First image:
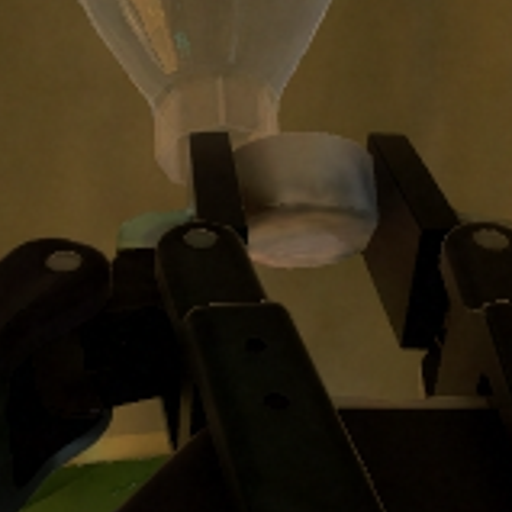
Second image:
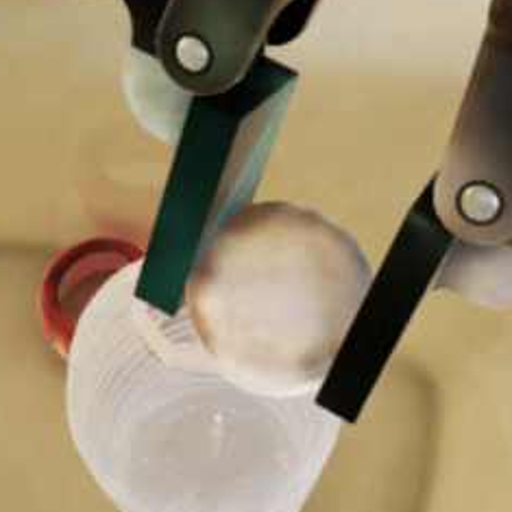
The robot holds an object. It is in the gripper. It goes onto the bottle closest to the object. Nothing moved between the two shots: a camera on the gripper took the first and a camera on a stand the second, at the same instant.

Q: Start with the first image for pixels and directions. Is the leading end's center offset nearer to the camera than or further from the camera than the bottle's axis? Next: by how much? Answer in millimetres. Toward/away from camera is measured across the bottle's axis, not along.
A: 0 mm

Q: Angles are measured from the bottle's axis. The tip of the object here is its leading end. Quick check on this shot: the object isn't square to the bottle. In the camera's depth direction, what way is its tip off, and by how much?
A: Toward the camera, 4°

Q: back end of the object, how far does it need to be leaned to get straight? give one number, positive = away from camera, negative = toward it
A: -4°

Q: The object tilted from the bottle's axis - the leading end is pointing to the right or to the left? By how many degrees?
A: 1° right

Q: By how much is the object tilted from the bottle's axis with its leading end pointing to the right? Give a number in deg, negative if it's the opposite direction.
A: 1

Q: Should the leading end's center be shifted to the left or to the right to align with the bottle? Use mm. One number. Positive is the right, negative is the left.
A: -14

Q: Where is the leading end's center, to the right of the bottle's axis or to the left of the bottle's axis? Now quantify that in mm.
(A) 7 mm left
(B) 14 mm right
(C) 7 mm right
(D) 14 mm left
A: B

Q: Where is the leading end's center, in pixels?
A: (294, 168)

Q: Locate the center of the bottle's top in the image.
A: (218, 158)

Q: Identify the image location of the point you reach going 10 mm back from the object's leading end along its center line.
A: (298, 218)

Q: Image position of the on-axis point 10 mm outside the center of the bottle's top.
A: (220, 205)

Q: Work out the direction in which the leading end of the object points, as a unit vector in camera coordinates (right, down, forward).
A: [0.00, -0.91, 0.42]

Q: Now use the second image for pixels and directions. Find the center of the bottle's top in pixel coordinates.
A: (200, 291)

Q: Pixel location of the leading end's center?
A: (279, 312)

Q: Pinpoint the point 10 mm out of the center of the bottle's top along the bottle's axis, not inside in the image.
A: (198, 267)

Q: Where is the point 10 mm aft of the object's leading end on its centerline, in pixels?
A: (279, 293)

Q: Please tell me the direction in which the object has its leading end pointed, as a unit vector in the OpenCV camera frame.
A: [-0.02, 0.35, 0.94]

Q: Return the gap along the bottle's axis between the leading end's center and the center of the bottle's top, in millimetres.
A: 4

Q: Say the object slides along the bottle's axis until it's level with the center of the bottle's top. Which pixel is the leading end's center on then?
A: (278, 319)

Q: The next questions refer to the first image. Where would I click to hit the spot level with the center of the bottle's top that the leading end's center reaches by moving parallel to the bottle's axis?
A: (293, 151)

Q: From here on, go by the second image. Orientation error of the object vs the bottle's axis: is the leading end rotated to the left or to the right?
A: right
